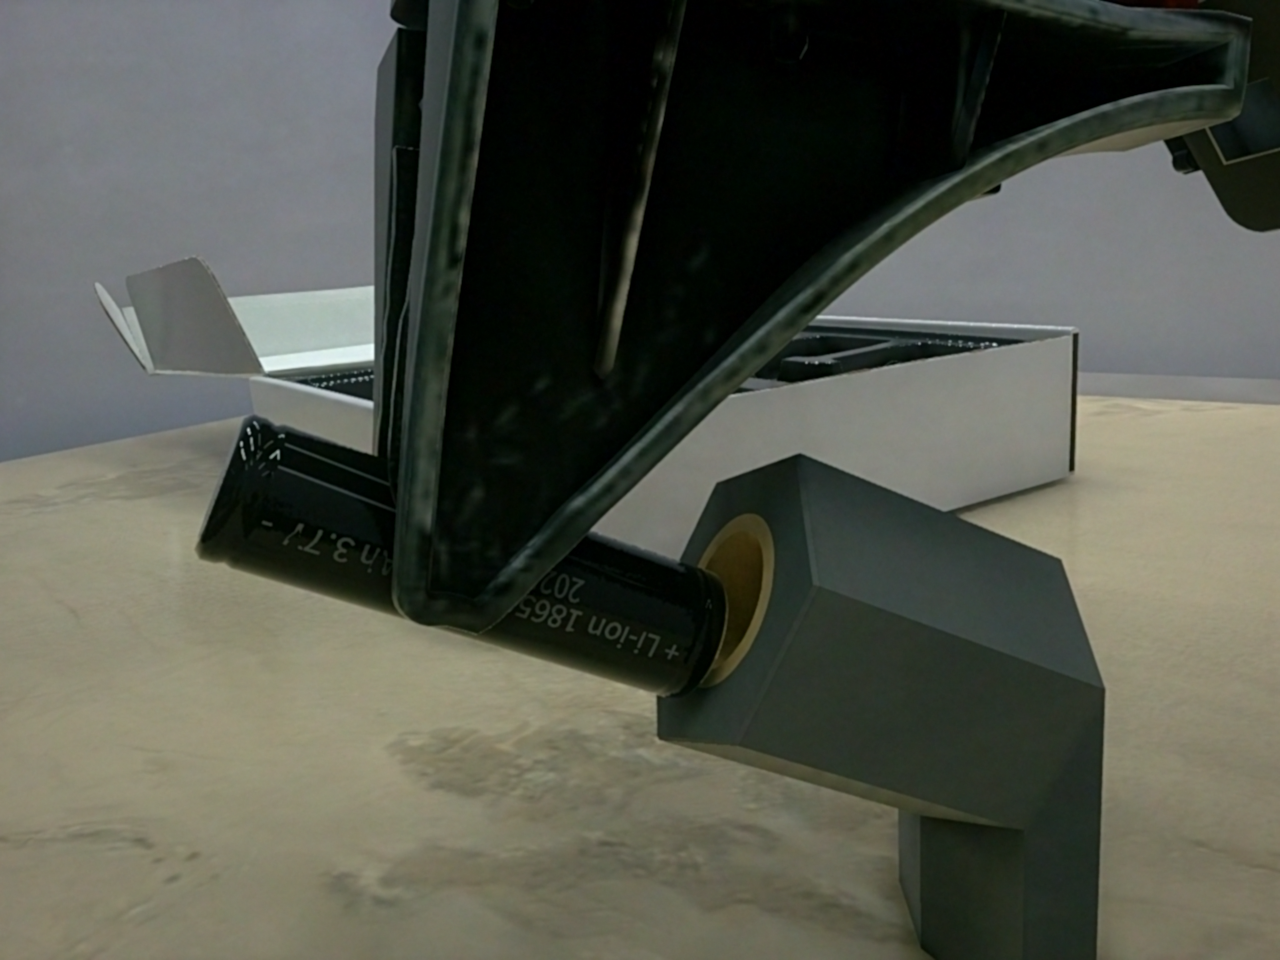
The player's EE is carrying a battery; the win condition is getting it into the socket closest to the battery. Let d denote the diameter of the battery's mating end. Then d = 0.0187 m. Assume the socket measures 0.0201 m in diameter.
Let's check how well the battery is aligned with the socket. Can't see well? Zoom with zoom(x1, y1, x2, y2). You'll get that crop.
zoom(210, 270, 850, 910)
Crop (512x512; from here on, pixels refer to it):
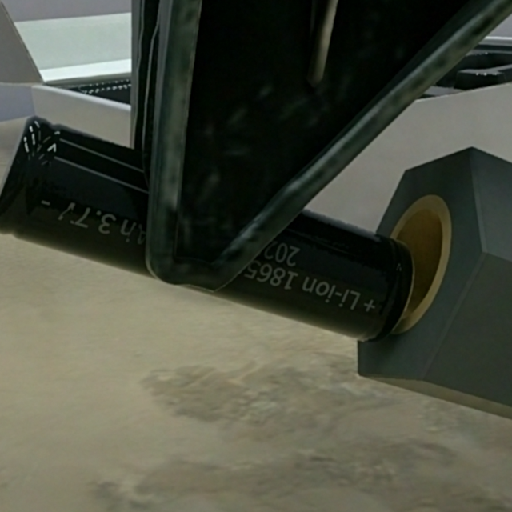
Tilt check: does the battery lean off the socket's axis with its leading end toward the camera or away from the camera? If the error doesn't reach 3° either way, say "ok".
ok
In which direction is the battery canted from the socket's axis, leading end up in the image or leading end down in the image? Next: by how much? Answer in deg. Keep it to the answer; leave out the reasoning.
0°
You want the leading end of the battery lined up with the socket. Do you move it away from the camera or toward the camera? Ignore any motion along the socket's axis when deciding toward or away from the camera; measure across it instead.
toward
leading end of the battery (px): (391, 294)
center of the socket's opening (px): (411, 263)
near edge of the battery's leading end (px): (414, 302)
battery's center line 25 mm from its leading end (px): (261, 250)
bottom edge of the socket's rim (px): (393, 319)
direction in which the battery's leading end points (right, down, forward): [0.87, 0.33, 0.35]
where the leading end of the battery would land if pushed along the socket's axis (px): (396, 295)
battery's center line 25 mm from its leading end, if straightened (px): (261, 251)
